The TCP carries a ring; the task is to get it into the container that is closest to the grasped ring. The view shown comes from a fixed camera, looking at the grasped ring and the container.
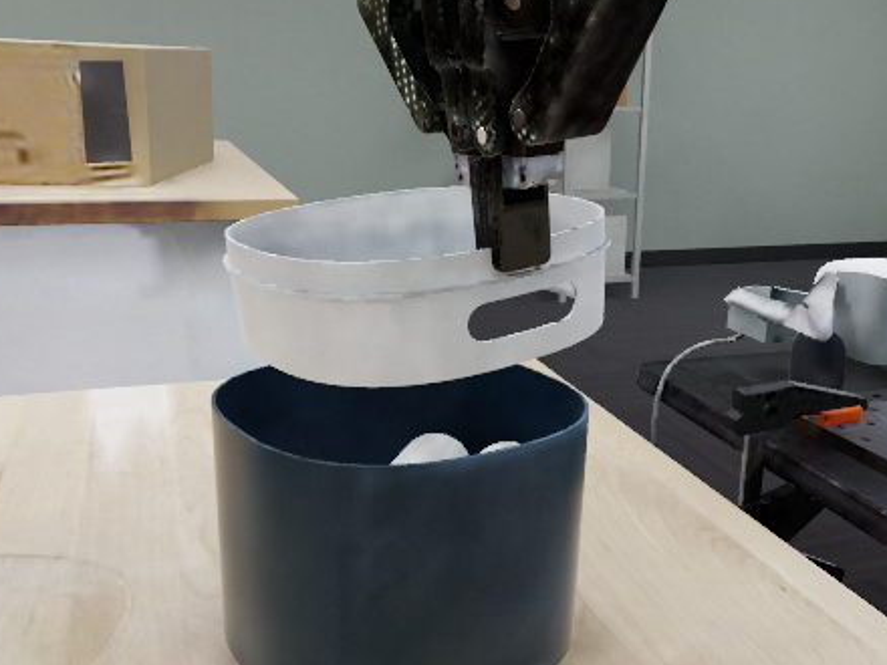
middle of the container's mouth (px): (401, 398)
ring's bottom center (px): (423, 324)
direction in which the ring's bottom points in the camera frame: [0.05, 0.96, 0.28]
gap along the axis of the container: 28 mm
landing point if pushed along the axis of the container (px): (422, 394)
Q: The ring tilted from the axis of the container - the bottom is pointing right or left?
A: right
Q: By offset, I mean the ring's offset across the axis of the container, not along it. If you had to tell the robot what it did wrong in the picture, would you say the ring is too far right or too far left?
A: I'd say it's too far right.
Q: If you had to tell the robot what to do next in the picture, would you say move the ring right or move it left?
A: I'd say move it left.
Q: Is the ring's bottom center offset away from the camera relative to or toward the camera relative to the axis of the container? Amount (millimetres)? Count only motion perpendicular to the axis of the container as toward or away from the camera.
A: Unclear from this view: probably between 4 mm toward and 7 mm away. A closer look or another angle would help.
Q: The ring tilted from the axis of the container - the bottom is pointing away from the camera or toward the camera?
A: away
